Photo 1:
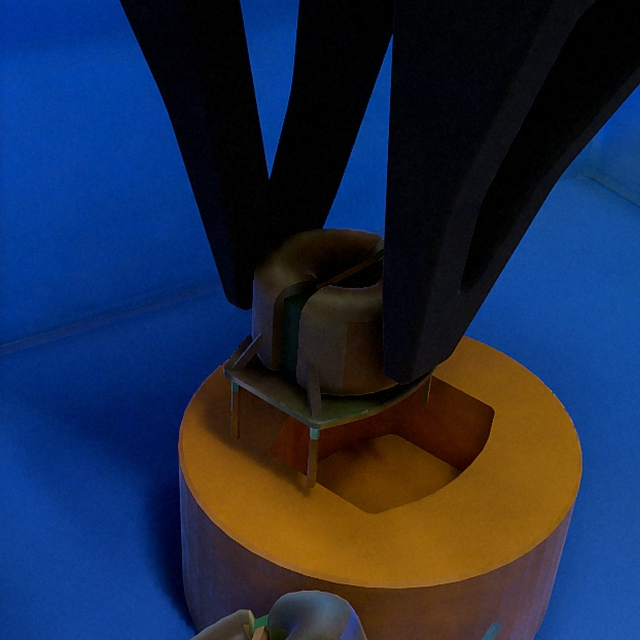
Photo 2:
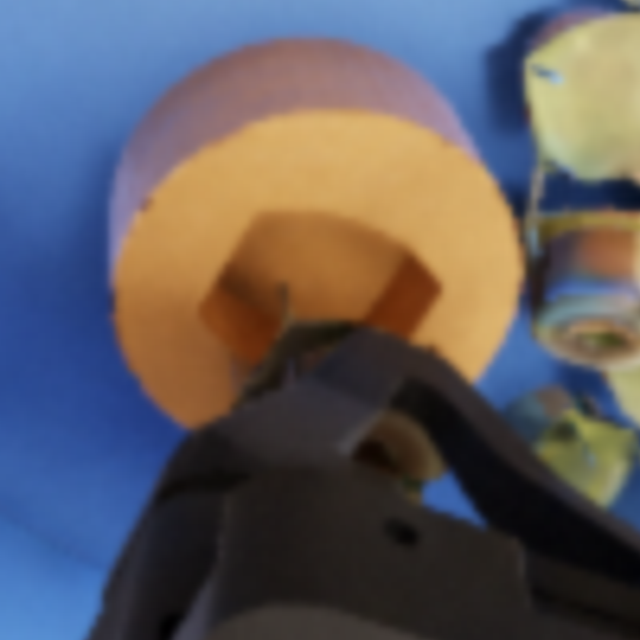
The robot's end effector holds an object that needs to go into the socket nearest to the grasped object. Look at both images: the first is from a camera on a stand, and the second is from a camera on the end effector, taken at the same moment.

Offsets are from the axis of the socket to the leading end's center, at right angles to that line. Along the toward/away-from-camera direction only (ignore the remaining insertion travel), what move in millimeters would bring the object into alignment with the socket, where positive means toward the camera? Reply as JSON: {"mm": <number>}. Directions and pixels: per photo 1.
{"mm": -0.9}

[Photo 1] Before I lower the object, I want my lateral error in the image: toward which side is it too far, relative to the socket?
The left.

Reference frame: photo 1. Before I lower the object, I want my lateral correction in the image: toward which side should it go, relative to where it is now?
The right.
